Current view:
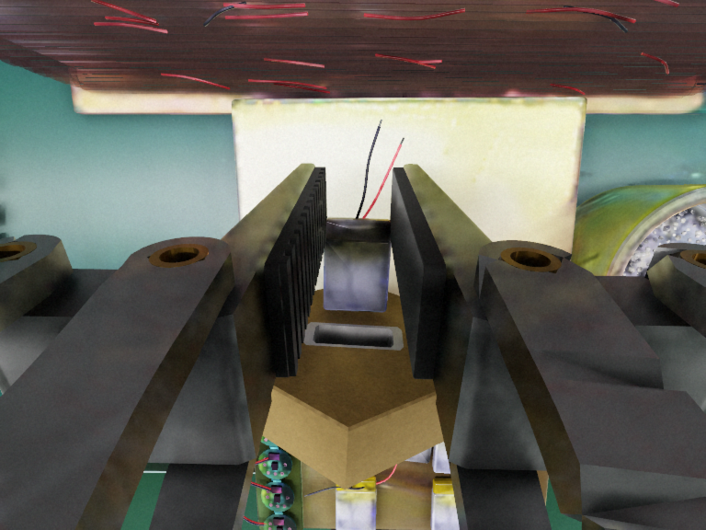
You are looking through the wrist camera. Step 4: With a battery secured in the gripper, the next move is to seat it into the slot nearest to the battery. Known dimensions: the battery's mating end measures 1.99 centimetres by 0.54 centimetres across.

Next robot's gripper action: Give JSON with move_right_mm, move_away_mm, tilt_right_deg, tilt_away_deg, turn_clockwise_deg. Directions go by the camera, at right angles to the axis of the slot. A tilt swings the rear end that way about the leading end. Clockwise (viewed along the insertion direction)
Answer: {"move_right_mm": 0.0, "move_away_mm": -11.5, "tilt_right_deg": 1, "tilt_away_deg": -9, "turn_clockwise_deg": 1}
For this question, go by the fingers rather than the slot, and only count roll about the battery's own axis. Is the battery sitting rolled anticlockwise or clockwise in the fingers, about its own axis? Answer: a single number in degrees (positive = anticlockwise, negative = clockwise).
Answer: 0
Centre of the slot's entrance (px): [353, 335]
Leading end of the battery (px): [354, 308]
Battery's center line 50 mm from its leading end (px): [361, 144]
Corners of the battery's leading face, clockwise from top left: [324, 303], [385, 306], [386, 313], [322, 311]
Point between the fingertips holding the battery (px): [358, 203]
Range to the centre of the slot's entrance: 11.4 cm
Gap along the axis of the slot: 2 mm
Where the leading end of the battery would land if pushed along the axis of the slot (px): [354, 313]
